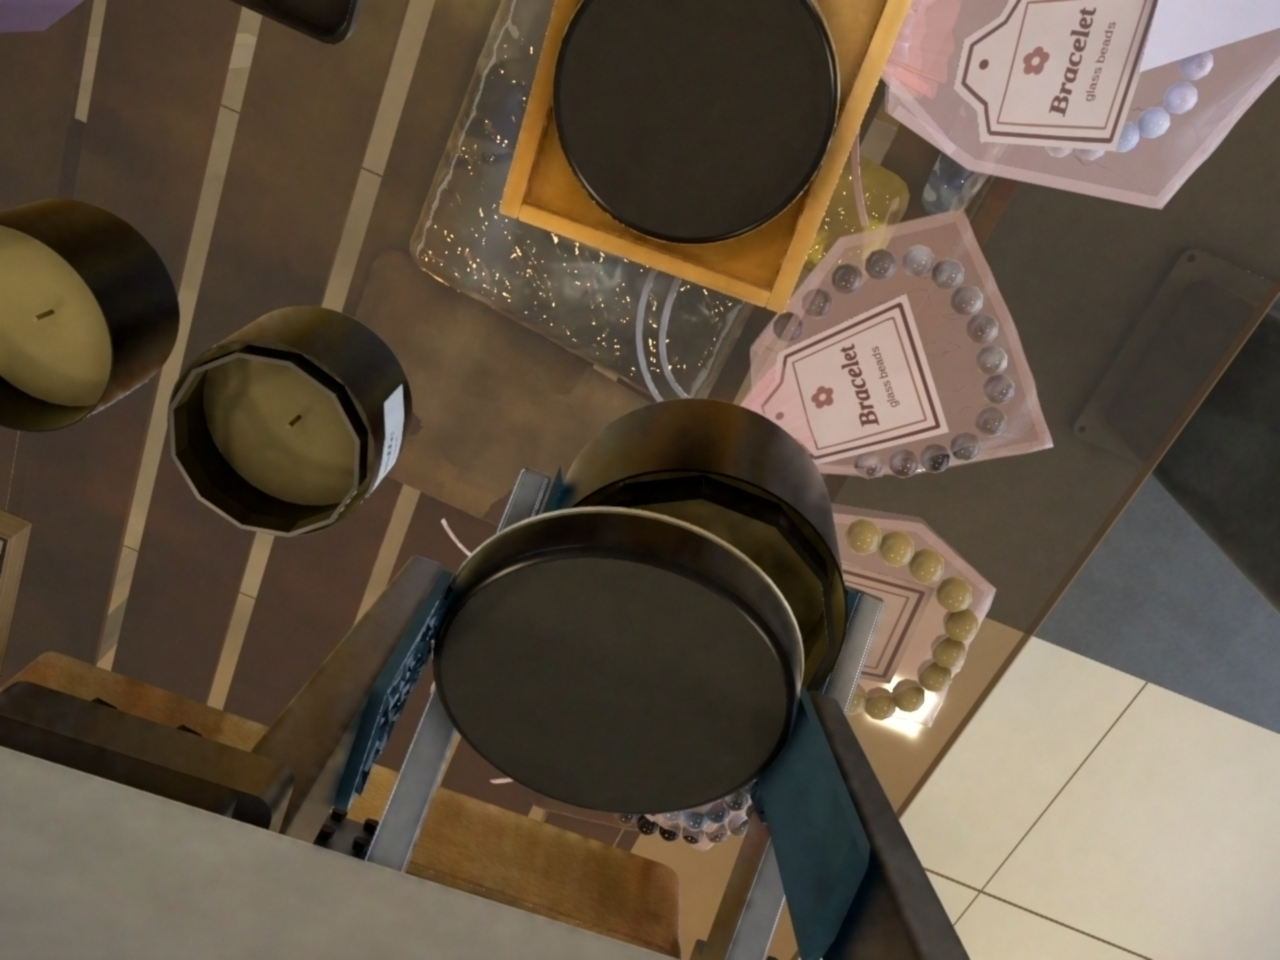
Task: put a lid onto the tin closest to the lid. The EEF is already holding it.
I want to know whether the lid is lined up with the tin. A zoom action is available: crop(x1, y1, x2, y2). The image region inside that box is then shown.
crop(270, 200, 1030, 960)
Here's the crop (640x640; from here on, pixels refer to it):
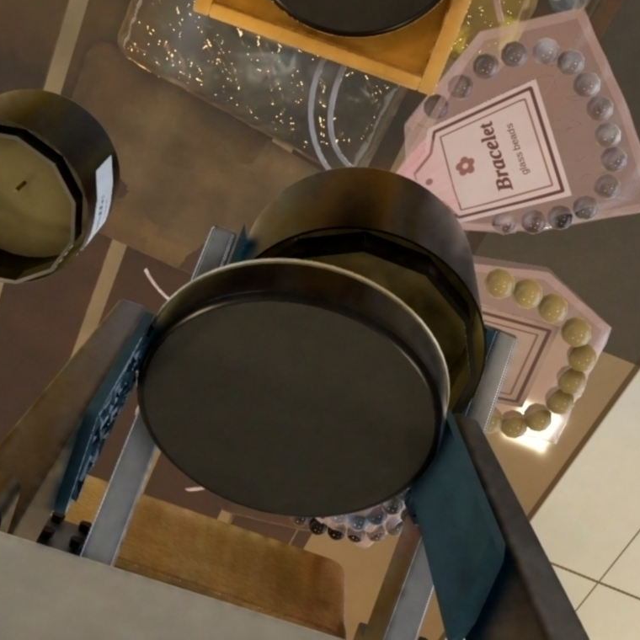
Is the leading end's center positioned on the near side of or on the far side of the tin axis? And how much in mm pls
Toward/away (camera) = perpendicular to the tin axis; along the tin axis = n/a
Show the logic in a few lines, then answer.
Leading end at (294, 383), tin at (347, 361)
Gap along the axis ≈ 12.0 mm
Pushed straight on, it lands at (299, 354)
Its miss has a component of 0.5 px to the near side
Scale that way ≈ 3.66 px/mm
Offset = 0.5 / 3.66 = 0.1 mm
=> 0.1 mm to the near side
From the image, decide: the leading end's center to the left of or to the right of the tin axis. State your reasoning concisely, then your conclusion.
Leading end at (294, 383), tin at (347, 361)
Gap along the axis ≈ 12.0 mm
Pushed straight on, it lands at (299, 354)
Its miss has a component of 48.1 px left
Scale that way ≈ 4.32 px/mm
Offset = 48.1 / 4.32 = 11.1 mm
=> Left
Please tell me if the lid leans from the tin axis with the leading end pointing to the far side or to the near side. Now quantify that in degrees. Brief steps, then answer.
If it were straight, the lid would be seen about 35° from end-on
It's seen about 44° from end-on
Its tail end leans 44 - 35 = 9° to the far side, so its leading end points to the near side
=> 9 degrees to the near side
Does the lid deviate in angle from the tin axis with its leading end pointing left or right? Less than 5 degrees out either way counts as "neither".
neither
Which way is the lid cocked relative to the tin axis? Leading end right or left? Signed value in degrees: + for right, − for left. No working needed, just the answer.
1
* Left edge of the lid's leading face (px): (143, 359)
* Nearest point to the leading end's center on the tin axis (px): (344, 391)
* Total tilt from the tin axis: 9 degrees
